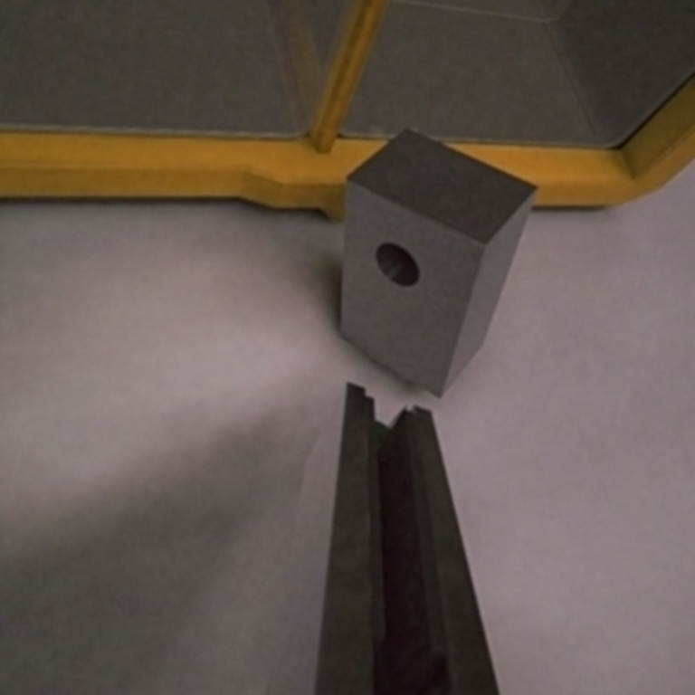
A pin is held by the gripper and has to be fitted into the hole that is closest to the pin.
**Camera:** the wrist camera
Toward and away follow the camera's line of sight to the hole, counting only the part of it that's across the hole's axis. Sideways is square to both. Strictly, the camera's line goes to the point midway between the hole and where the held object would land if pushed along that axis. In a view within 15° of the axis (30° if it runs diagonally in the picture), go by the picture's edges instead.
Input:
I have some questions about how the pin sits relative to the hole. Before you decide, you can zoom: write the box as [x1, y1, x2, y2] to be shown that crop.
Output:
[310, 180, 630, 500]
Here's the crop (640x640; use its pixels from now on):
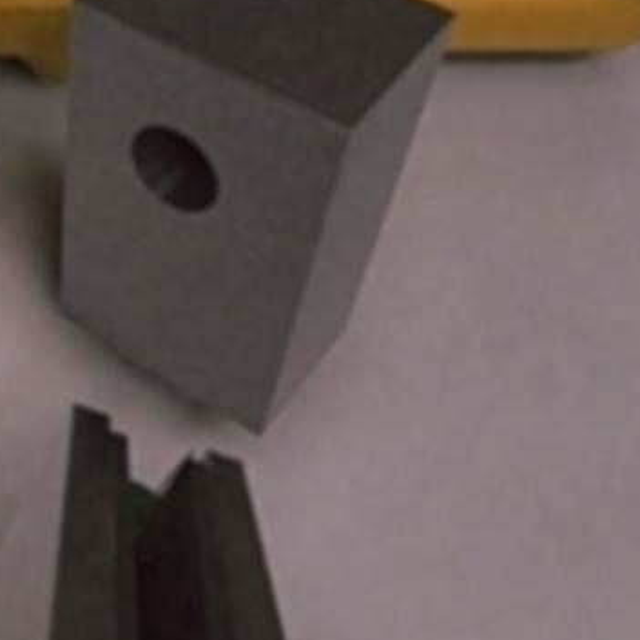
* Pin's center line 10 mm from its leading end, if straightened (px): x=145, y=510
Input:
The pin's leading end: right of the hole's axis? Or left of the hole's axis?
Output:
Right
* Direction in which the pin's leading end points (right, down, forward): [0.61, -0.63, 0.48]
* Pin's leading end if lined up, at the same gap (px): x=60, y=282
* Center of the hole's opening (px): x=174, y=169
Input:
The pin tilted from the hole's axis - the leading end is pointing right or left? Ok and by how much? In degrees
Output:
0°
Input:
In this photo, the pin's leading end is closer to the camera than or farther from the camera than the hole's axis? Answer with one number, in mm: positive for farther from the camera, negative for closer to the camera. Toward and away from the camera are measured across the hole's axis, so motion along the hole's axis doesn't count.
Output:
+7.6
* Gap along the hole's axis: 22.4 mm
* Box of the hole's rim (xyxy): [130, 124, 219, 213]
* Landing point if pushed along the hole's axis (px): x=294, y=328
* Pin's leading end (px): x=195, y=449
